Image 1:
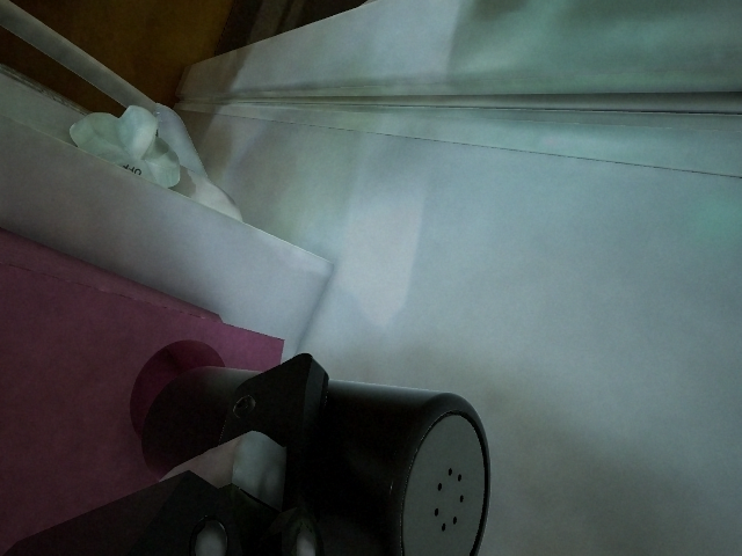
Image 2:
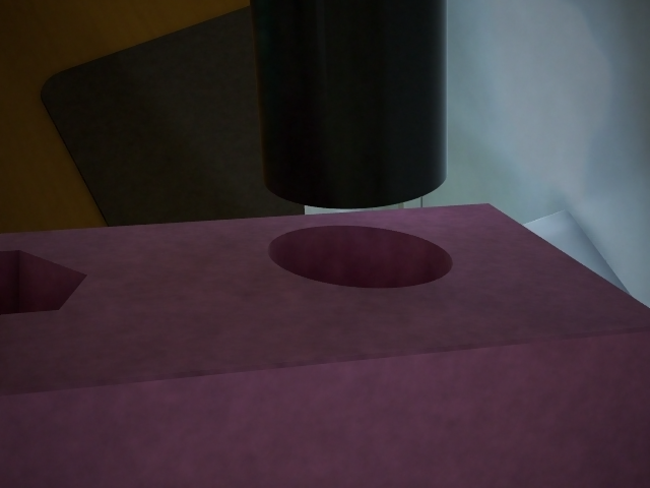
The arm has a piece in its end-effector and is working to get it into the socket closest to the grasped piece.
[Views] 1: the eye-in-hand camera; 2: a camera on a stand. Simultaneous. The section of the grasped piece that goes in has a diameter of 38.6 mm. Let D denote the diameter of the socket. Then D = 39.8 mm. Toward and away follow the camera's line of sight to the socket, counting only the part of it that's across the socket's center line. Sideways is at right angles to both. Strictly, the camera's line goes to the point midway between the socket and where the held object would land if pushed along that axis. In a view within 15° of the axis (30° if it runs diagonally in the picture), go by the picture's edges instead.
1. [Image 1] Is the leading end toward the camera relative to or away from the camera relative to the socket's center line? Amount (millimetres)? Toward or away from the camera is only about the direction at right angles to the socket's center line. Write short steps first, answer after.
Image 1: leading end at (201, 425), socket at (184, 395)
Image 2: leading end at (355, 175), socket at (360, 255)
Let g be the gap along the axis, d the offset away from image 1's camera, and s the offset downward in image 1
s ≈ 8.5 mm
In image 1 it looks 7.7 mm out along the axis: 0.6 g + 0.8 d - 0.03 s = 7.7
In image 2 it looks 16.1 mm out along the axis: 0.94 g + 0.11 d - 0.31 s = 16.1
Solving: g = 20.6 mm, d = -5.5 mm
Answer: Toward, 5.5 mm
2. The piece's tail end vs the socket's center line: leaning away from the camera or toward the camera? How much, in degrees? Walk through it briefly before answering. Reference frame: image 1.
Leading end at (201, 425)
50 mm back along its center line: (308, 457)
If it were straight, that would be at (324, 453)
The difference has a component of 14.4 px toward the camera
At about 2.33 px/mm, that's 14.4 / 2.33 = 6.2 mm
Its tail end leans asin(6.2 / 50) = 7° that way, so its leading end points away from the camera
Answer: Toward, 7°
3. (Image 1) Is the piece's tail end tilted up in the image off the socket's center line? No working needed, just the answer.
No
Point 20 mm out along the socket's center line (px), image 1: (221, 401)
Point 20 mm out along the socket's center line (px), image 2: (367, 165)
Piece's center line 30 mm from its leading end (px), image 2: (349, 33)
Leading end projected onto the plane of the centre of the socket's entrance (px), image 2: (347, 269)
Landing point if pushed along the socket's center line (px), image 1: (163, 417)
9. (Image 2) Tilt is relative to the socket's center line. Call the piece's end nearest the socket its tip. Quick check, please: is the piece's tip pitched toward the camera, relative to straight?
No
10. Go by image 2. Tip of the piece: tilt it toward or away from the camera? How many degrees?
Toward, 4°
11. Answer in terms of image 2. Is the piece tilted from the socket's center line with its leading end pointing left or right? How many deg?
Right, 6°
